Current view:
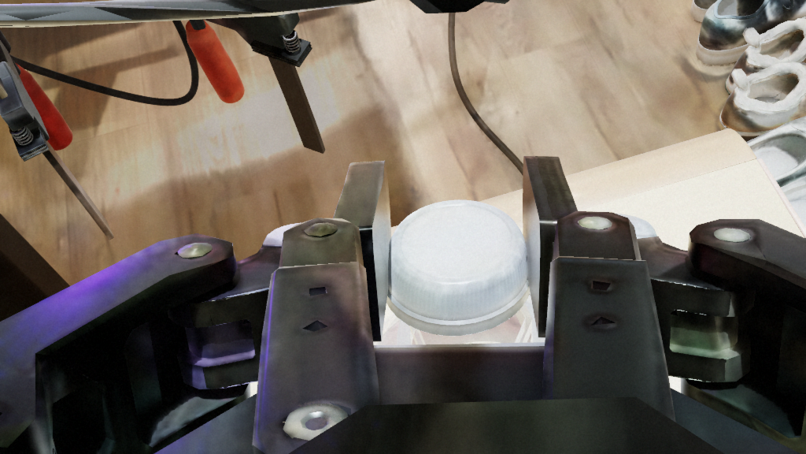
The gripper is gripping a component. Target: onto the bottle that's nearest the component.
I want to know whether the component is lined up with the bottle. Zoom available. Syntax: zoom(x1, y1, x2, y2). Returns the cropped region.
zoom(350, 150, 630, 430)
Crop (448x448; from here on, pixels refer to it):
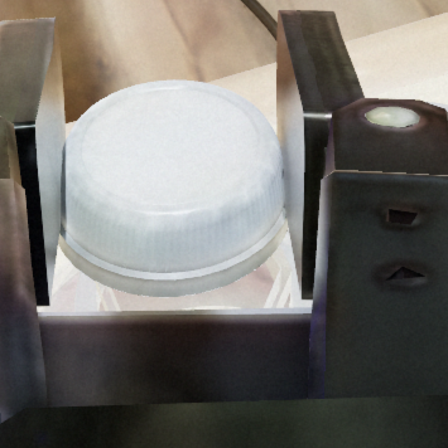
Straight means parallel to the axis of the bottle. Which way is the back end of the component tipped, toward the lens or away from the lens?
Away from the lens
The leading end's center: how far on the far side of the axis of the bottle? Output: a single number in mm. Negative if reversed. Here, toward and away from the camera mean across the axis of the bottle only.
6.0
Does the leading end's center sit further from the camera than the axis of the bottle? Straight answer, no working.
Yes
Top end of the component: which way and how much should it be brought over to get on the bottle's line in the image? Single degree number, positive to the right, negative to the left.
-3°
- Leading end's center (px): (171, 210)
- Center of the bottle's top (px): (190, 268)
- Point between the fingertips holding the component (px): (166, 90)
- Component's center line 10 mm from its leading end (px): (168, 152)
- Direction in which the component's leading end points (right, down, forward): [0.07, 0.75, 0.66]
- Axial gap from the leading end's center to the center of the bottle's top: 4.9 mm
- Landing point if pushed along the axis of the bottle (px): (173, 227)
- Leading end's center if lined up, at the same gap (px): (189, 252)
